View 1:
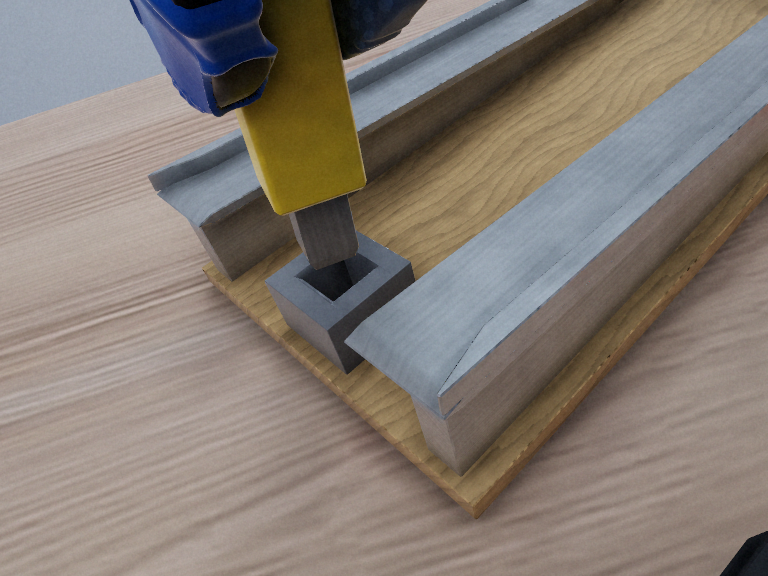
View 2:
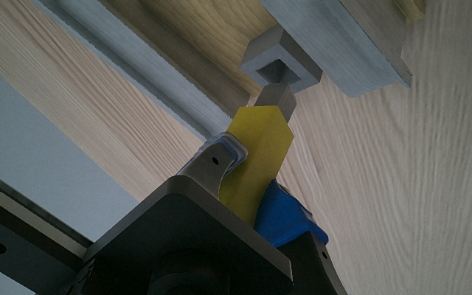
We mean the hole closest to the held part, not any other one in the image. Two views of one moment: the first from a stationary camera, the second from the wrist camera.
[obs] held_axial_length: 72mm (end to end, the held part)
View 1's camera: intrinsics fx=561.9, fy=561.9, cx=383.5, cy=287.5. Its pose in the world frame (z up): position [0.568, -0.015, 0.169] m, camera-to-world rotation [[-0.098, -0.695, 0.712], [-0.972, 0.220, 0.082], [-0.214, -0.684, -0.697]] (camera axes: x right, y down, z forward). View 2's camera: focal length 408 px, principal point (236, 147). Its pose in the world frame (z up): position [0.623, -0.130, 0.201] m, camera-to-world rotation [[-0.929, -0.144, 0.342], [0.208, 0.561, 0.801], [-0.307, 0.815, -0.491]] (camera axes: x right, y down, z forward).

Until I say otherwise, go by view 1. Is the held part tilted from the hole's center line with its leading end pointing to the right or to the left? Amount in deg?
5° left

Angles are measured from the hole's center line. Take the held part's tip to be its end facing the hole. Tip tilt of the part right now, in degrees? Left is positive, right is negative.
+5°

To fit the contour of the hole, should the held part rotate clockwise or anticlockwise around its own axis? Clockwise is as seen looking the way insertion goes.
Anticlockwise

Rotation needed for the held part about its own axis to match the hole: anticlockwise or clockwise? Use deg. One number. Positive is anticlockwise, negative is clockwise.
19

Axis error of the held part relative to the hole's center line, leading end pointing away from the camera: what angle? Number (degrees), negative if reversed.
-5

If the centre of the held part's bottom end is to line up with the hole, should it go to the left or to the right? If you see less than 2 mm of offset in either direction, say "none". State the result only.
none

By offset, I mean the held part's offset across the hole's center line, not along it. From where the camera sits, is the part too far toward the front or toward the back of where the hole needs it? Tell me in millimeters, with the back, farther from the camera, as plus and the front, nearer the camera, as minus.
-5.3 mm

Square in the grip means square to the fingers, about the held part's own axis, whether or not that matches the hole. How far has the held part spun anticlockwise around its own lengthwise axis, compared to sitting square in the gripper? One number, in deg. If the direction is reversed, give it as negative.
-22

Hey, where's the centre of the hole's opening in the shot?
(335, 271)

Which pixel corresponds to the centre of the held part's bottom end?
(330, 253)

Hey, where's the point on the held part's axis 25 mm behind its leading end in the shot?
(304, 157)

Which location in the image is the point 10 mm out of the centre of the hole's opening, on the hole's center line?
(324, 242)

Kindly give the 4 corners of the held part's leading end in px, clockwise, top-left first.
(302, 249), (343, 234), (358, 256), (315, 273)

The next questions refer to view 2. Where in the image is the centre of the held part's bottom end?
(282, 90)

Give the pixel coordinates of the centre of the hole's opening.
(278, 75)

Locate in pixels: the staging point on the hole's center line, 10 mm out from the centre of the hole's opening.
(272, 90)

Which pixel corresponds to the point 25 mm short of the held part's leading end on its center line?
(261, 131)

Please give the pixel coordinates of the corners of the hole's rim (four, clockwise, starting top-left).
(256, 70), (278, 58), (300, 79), (277, 89)

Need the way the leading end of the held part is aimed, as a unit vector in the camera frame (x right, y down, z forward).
[0.41, -0.76, 0.51]

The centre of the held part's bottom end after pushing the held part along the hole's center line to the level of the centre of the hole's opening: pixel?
(288, 73)

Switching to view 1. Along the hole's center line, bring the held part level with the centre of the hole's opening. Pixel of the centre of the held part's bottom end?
(341, 283)

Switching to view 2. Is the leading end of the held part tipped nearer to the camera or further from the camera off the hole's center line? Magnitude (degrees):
2° further

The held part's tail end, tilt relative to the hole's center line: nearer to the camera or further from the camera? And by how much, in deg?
2° nearer
